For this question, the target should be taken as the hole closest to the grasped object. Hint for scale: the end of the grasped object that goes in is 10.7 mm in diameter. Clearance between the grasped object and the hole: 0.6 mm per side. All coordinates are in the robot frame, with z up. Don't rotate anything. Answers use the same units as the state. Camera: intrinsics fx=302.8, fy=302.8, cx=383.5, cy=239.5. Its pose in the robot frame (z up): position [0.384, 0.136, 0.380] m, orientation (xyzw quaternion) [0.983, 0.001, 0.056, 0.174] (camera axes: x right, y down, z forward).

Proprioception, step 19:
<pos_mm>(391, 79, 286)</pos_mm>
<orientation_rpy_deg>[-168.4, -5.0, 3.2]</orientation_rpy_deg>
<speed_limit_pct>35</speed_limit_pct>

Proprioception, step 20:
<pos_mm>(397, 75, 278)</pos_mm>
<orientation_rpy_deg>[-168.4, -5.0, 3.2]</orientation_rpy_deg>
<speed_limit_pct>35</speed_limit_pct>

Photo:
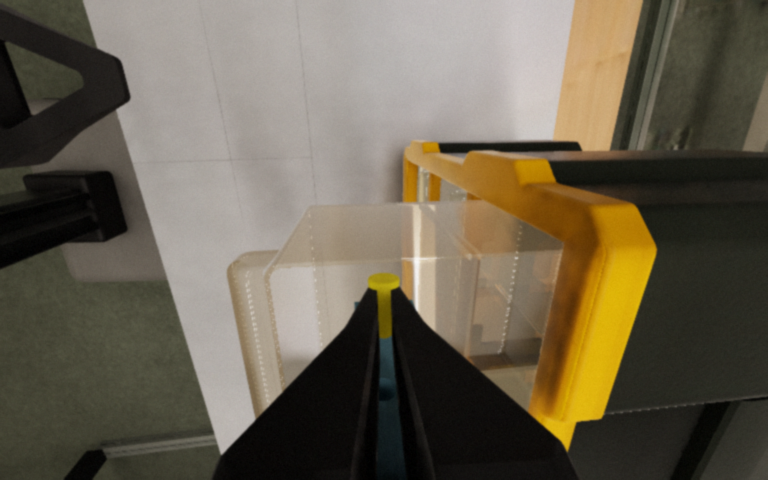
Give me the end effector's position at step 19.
(391, 79, 286)
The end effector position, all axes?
(397, 75, 278)
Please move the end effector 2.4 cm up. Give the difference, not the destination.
(0, 0, 24)
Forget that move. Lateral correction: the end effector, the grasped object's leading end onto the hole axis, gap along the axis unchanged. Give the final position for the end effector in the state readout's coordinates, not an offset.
(397, 75, 278)
